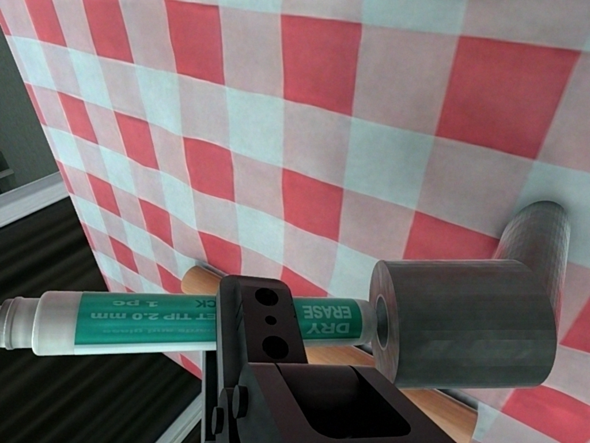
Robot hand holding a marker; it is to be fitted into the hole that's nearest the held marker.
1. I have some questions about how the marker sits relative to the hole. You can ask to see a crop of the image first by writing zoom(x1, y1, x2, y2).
zoom(280, 260, 400, 380)
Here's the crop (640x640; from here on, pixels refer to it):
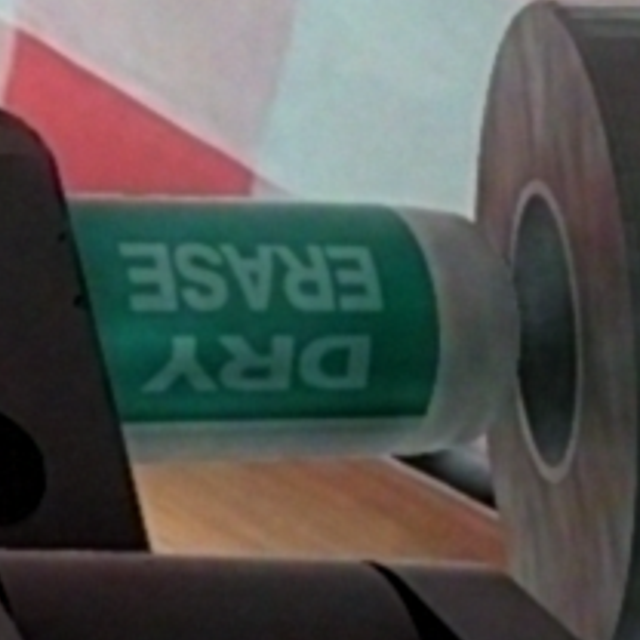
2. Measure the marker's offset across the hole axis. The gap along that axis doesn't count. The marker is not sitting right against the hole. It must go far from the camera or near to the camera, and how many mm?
Near to the camera, by 5 mm.
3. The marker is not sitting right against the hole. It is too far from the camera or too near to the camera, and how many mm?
Too far from the camera, by 5 mm.
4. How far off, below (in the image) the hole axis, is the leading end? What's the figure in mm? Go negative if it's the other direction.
0
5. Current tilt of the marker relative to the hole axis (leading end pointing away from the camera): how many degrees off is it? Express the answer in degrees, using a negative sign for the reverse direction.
22.5
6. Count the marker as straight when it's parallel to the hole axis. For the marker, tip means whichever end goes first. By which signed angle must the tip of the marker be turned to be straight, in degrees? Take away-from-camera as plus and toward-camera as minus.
-22.5°
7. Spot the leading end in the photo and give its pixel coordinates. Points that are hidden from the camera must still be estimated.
[461, 326]
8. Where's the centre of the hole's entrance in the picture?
[542, 328]
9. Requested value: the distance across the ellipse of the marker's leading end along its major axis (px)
237 px
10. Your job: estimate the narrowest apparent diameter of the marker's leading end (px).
129 px
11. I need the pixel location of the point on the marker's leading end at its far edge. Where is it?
[399, 327]
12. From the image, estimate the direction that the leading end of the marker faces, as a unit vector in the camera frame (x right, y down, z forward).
[0.92, 0.10, 0.39]
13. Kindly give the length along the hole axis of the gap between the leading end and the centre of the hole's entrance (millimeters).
4 mm
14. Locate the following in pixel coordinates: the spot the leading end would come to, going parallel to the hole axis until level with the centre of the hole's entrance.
[526, 326]
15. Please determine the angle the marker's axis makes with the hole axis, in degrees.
22.5 deg
